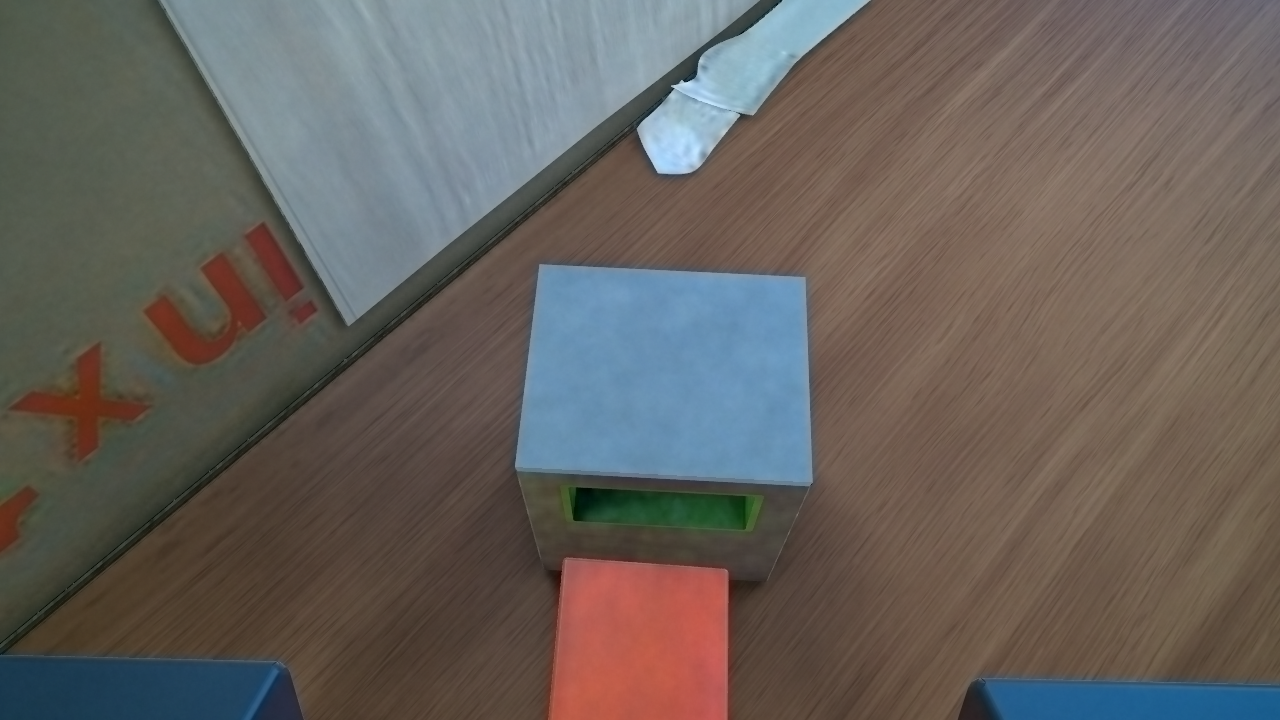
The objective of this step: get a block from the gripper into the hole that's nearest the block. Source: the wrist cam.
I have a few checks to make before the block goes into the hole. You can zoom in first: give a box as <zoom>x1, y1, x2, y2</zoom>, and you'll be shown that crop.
<zoom>480, 290, 910, 720</zoom>
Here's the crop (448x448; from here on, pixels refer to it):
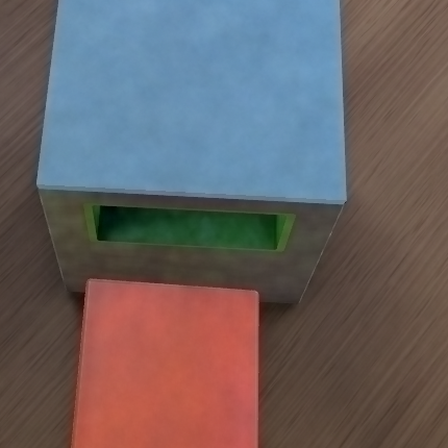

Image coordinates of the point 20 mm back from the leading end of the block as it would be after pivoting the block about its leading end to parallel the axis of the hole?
(163, 419)

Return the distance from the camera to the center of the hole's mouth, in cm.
18.0 cm

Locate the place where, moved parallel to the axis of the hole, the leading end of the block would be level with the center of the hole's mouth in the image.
(173, 221)

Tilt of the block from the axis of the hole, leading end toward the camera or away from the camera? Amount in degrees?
away, 0.9°

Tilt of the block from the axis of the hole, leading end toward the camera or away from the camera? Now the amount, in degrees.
away, 0.9°

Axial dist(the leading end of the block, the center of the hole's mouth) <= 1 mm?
no

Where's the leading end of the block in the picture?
(170, 295)

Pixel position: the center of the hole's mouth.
(188, 228)

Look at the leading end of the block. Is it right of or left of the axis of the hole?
left

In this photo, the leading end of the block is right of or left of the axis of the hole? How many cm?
left, 0.25 cm

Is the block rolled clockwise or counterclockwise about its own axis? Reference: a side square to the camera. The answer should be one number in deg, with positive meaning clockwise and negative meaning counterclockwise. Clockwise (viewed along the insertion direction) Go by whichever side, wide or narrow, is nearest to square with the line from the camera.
3.6

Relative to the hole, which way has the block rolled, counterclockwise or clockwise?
clockwise

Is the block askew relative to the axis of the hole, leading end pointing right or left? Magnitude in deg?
left, 0.1°

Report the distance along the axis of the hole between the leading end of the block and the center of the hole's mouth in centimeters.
1.31 cm

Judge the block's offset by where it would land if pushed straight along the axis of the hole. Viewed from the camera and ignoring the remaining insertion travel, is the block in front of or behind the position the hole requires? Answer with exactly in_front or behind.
in_front

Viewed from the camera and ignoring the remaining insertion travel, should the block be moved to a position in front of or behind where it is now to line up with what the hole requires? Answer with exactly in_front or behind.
behind

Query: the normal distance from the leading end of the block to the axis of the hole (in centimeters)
0.39 cm
